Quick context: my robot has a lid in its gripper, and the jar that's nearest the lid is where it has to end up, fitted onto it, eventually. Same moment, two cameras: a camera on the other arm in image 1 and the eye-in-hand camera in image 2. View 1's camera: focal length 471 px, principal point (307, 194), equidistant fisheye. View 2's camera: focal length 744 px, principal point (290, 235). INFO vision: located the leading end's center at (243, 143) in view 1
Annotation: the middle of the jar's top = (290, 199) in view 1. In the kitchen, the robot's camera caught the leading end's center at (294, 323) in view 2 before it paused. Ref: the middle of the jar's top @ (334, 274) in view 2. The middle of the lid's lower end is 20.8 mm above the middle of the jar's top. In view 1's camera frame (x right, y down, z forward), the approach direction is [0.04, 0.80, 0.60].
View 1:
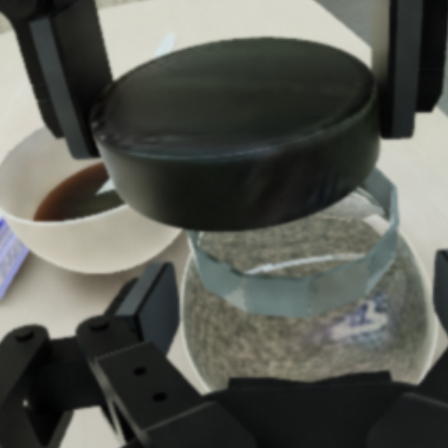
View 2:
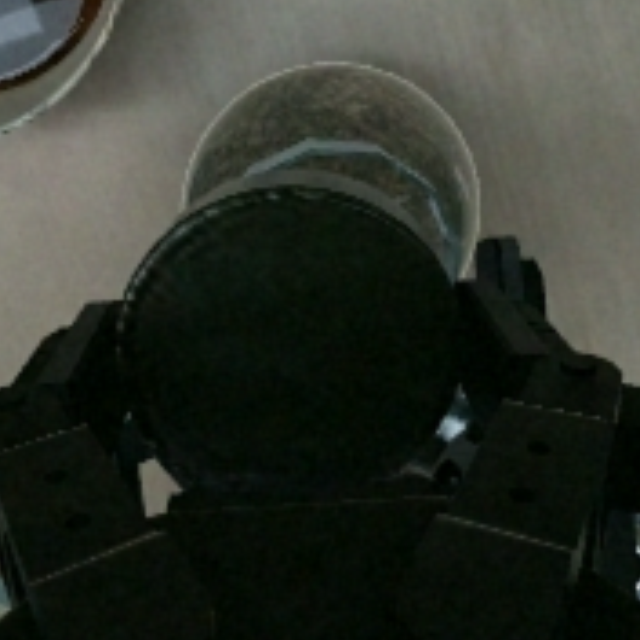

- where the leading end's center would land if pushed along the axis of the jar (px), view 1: (252, 208)
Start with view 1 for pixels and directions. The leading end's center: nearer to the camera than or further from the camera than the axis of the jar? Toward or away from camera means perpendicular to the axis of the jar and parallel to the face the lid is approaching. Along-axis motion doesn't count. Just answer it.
nearer
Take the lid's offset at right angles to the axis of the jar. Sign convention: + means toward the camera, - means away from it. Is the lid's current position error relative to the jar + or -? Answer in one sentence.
The error is +.
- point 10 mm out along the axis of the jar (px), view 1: (288, 170)
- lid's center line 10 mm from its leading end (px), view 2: (295, 343)
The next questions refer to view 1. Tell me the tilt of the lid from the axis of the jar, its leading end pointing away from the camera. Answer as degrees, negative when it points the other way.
0
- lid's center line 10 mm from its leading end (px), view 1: (239, 107)
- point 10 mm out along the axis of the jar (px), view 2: (337, 289)
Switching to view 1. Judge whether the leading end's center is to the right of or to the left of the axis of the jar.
left
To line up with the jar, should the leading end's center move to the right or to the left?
right
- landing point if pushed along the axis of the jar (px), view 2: (290, 289)
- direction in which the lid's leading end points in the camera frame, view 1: [0.04, 0.80, 0.60]
